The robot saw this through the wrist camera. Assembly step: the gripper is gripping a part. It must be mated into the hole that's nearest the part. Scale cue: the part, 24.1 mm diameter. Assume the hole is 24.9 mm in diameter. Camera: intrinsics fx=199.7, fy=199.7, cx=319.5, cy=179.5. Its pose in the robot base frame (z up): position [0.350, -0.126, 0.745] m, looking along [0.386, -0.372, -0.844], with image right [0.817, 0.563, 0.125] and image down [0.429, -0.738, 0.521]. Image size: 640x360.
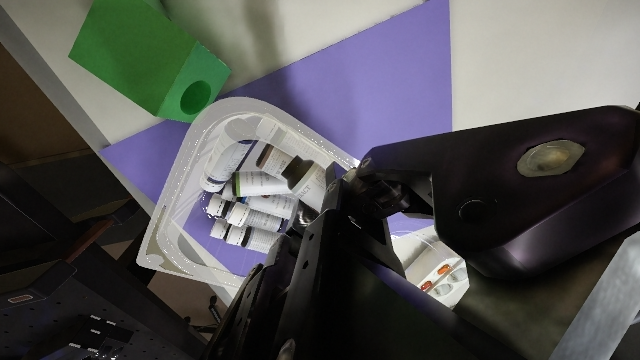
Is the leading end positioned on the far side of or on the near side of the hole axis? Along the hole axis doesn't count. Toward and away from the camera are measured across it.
near side
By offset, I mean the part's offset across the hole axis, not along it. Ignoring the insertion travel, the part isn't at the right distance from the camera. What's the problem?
It's too close to the camera.
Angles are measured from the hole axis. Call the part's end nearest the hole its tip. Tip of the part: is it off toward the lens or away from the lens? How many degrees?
Toward the lens, 3°
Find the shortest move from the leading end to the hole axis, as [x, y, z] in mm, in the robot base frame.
[4.2, -4.9, -12.0]
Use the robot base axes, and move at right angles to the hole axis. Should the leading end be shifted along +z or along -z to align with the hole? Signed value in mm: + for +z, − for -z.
-12
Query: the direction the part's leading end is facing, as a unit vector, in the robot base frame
[-0.95, 0.09, -0.31]
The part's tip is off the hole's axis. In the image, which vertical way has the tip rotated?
Up
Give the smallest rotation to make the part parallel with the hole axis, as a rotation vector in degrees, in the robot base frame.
[-2, -1, 5]
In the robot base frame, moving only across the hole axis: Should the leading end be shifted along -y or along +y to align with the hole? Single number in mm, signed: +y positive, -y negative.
-5
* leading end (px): (288, 164)
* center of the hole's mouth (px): (196, 98)
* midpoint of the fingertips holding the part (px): (326, 189)
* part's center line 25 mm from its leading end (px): (320, 190)
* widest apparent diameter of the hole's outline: 39 px
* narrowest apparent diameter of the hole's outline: 25 px
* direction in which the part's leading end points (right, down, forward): [-0.76, -0.63, -0.14]
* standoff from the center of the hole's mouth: 74 mm
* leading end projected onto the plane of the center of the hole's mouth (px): (183, 90)
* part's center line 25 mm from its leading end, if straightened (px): (322, 188)
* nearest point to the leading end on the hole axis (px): (290, 164)
